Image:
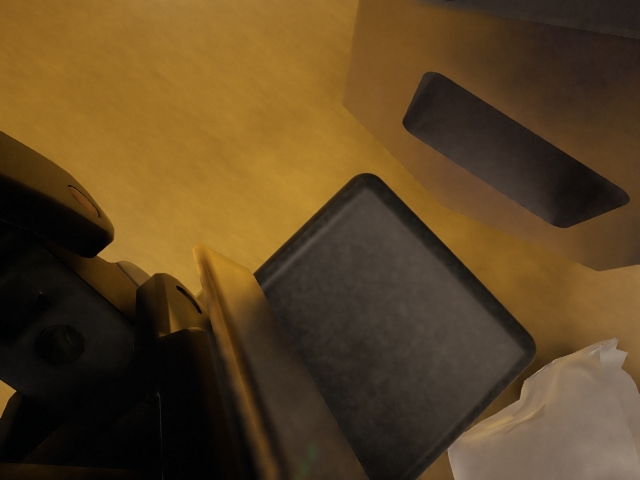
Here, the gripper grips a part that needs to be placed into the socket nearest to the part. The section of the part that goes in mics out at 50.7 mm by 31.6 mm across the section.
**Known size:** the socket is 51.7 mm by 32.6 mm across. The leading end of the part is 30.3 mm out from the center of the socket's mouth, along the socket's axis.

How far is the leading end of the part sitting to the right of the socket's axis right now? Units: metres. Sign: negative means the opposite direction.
0.0000
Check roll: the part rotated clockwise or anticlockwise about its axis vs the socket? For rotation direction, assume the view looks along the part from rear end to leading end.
Clockwise
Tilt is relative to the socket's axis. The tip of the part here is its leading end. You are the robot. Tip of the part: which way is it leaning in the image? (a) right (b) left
a
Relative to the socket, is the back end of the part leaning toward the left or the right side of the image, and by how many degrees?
Toward the left side, 13 degrees
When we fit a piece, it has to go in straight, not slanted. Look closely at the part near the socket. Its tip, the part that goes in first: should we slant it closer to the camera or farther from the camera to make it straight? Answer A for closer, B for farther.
B
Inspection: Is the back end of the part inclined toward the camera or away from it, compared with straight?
The back end is inclined 5° away from the camera.
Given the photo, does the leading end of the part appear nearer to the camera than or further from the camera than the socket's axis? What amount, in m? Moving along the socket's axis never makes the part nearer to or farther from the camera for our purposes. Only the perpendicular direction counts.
0.0065 m nearer
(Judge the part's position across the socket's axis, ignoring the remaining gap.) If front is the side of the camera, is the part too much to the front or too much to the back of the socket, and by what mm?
Too much to the front, 6.5 mm.
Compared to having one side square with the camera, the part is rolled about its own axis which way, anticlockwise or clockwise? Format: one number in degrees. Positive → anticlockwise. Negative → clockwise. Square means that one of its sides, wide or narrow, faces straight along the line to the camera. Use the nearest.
-13
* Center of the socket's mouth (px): (501, 157)
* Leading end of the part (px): (439, 255)
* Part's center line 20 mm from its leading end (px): (374, 319)
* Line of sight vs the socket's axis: 63 deg
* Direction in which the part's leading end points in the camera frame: [0.72, -0.70, 0.03]
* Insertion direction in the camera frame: [0.56, -0.81, 0.16]
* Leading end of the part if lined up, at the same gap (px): (435, 261)
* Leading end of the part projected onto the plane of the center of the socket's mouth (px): (509, 146)
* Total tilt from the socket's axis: 13 deg
